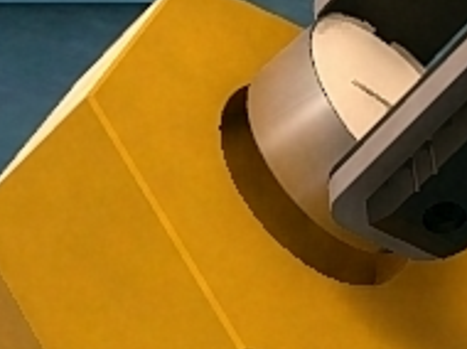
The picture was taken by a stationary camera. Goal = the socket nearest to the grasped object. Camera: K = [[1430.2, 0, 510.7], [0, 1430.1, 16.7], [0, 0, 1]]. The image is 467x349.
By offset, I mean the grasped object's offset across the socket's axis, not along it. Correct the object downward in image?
Yes
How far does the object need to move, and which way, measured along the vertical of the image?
1 mm toward the bottom
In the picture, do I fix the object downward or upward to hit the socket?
Fix it downward in the picture.
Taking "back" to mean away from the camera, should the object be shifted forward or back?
forward
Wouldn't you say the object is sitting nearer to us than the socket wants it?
No
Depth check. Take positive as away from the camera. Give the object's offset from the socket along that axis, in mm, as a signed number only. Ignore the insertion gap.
+3
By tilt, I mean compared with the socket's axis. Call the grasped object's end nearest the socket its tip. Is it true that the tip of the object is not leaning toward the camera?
No
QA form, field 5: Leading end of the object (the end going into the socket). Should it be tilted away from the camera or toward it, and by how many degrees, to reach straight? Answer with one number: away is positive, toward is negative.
4°
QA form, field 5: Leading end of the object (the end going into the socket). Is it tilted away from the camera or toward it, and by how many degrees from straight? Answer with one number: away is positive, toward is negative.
-4°
